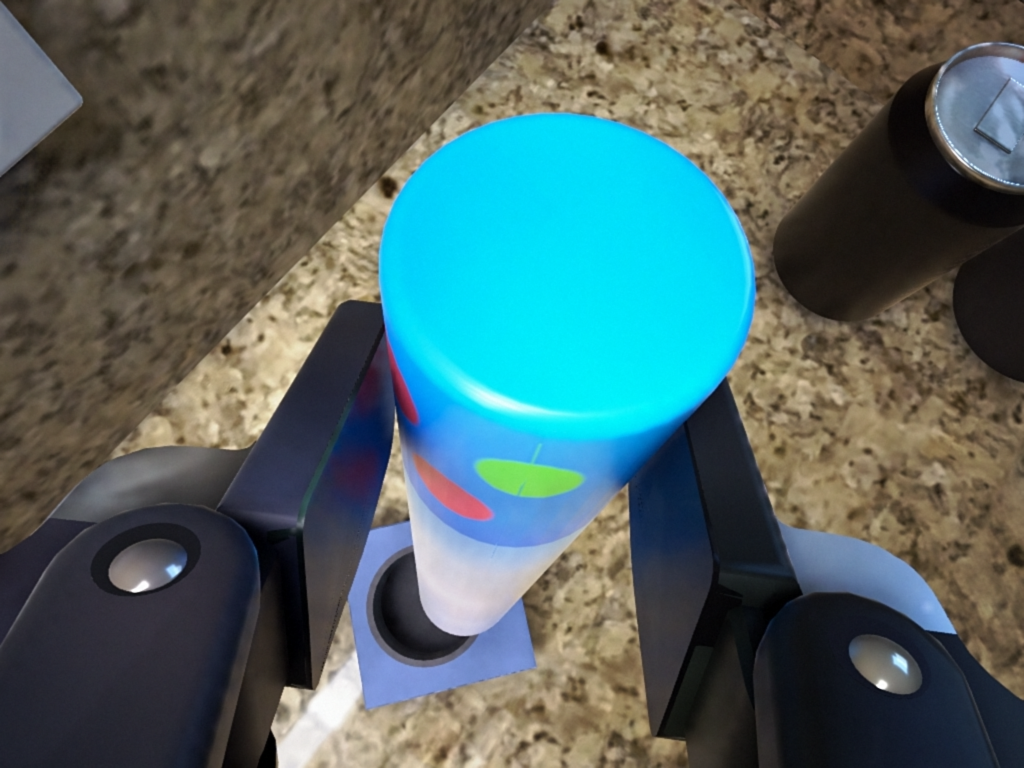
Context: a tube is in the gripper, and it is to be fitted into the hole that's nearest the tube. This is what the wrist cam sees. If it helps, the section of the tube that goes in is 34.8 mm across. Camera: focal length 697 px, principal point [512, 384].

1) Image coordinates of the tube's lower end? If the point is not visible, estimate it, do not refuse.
[465, 587]
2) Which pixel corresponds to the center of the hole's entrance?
[426, 603]
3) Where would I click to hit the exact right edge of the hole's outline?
[480, 603]
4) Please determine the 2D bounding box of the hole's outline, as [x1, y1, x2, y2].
[372, 549, 480, 660]
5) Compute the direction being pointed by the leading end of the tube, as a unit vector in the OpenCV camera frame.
[-0.09, 0.40, 0.91]
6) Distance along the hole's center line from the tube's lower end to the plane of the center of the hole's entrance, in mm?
Can't tell exactly when looking along the axis: about 0 to 15 mm. A side view would settle it.
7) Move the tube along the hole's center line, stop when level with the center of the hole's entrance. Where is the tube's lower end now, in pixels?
[465, 587]
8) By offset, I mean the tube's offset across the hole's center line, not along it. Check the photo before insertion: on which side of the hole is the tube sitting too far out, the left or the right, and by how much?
The right, 14.7 mm
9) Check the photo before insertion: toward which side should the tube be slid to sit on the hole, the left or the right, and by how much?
The left, 14.7 mm
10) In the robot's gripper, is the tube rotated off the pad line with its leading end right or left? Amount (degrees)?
1° left
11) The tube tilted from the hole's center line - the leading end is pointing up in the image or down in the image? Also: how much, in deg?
9° down
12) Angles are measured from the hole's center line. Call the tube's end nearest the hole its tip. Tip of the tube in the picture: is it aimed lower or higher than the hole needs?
lower
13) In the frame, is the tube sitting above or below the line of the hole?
Above
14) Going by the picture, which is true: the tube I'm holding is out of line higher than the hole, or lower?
higher
